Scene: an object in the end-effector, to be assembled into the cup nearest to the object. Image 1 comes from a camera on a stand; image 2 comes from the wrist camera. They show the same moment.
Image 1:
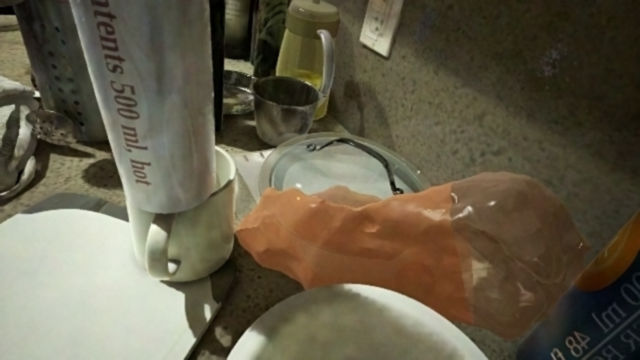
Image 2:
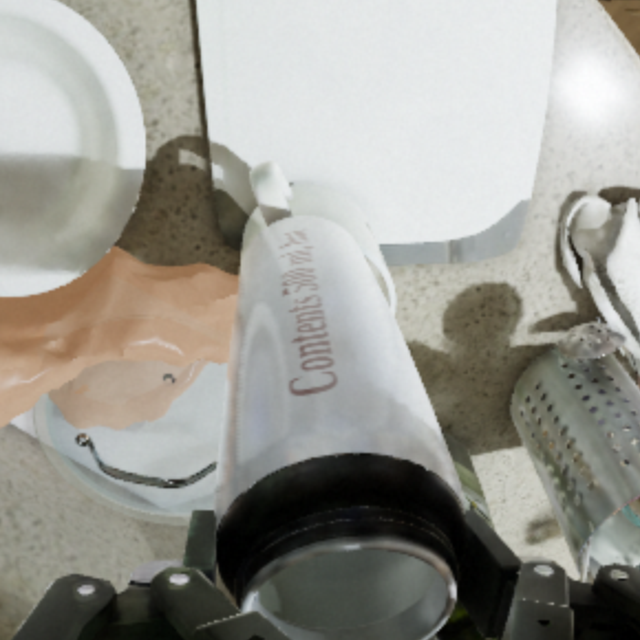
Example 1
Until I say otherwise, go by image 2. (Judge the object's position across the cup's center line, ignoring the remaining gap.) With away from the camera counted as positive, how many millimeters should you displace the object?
25 mm
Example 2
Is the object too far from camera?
No
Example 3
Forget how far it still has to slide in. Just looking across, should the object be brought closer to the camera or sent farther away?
farther away
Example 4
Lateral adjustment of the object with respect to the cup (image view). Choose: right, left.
Right
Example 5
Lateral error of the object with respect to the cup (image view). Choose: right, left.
Left
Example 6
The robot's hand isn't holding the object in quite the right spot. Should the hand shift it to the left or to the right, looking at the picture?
It should shift it to the right.
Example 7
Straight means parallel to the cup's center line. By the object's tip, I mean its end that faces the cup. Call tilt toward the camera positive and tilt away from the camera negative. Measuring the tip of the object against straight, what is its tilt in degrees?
-4°
